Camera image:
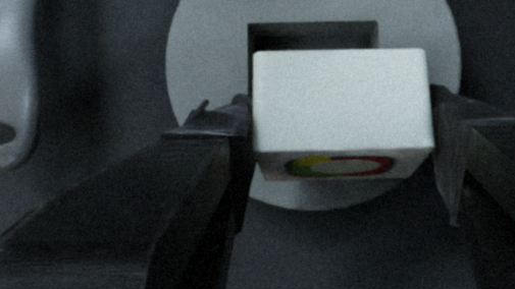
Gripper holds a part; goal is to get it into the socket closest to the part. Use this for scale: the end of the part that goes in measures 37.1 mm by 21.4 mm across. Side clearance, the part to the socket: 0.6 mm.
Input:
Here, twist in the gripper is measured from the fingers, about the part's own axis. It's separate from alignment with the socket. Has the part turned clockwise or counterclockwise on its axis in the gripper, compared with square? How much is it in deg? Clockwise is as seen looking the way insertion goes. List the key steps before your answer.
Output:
Across its bottom, its midline runs from (265,141) to (407,138)
Square in the fingers, that would run from (265,140) to (407,139)
So it's rolled about 1° counterclockwise
So: counterclockwise, 1°
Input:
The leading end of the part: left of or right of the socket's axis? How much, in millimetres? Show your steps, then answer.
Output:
Bottom at (336,140), socket at (313,59)
Gap along the axis ≈ 18.9 mm
Pushed straight in, it lands at (333,141)
Its miss has a component of 19.4 px right
Scale that way ≈ 3.47 px/mm
Offset = 19.4 / 3.47 = 5.6 mm
So: right, 5.6 mm
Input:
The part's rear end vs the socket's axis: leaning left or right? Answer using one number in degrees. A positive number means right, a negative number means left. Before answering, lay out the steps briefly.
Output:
Bottom at (336,140)
30 mm back along its center line: (342,107)
If it were straight, that would be at (342,137)
The difference has a component of 0.3 px right
At about 4.7 px/mm, that's 0.3 / 4.7 = 0.1 mm
Its rear end leans asin(0.1 / 30) = 0° that way
So: 0
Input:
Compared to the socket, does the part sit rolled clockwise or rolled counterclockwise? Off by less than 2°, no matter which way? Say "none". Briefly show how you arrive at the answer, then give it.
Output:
Across its bottom, its midline runs from (265,141) to (407,138)
Matched to the socket, that would run from (265,141) to (407,138)
So it's rolled about 0°
So: none
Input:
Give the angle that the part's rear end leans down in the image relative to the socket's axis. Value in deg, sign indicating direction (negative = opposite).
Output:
-12
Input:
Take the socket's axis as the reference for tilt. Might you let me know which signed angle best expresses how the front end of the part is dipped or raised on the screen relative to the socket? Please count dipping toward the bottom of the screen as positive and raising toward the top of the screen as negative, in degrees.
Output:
+12°
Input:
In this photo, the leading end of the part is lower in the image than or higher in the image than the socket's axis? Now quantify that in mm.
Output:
lower, 23.6 mm
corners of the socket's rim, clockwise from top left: (247,23), (377,20), (380,96), (248,99)
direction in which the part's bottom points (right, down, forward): [-0.01, 0.34, 0.94]
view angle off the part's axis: 14°
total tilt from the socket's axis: 12°
